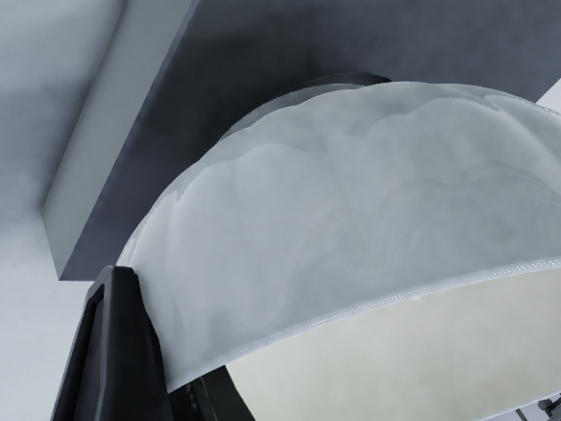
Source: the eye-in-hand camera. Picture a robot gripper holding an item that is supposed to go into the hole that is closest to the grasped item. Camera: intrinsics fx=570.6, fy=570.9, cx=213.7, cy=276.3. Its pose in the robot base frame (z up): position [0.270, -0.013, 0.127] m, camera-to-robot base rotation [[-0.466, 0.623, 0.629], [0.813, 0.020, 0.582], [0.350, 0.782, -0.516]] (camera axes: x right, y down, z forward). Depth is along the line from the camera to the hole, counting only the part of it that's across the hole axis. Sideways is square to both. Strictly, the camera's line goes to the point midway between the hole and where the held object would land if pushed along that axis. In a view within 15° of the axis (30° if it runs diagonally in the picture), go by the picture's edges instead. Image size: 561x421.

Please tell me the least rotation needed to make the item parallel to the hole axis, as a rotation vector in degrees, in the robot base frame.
[-6, -9, 0]
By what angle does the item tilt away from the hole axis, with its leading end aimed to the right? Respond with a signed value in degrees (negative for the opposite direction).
10
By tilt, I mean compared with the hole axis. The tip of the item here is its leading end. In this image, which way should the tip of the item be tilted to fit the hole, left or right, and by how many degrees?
Left, 10 degrees
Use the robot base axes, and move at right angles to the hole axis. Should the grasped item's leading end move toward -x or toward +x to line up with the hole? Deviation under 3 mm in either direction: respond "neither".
+x
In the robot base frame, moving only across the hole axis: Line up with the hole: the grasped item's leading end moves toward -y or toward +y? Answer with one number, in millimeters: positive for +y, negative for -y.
12.4
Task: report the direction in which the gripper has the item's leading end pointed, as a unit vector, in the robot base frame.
[-0.15, 0.10, -0.98]
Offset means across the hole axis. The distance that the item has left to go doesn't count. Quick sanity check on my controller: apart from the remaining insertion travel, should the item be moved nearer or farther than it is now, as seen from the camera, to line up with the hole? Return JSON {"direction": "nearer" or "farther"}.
{"direction": "farther"}
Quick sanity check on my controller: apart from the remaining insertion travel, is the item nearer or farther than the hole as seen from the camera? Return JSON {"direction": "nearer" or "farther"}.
{"direction": "nearer"}
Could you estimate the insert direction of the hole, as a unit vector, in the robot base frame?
[0.00, 0.00, -1.00]
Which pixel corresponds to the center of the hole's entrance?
[303, 178]
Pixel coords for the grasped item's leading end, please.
[303, 164]
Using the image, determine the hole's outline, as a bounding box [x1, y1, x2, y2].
[188, 72, 414, 257]
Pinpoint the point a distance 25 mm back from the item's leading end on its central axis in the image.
[331, 243]
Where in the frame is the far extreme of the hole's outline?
[335, 229]
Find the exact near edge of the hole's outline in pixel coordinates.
[256, 106]
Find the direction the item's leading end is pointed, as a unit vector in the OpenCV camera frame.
[-0.20, -0.86, 0.47]
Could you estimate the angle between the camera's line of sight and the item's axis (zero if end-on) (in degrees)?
54
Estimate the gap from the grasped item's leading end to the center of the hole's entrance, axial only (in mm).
7.6
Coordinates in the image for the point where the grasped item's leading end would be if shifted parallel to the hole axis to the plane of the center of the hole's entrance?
[291, 145]
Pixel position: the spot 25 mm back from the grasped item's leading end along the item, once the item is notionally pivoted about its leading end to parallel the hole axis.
[348, 235]
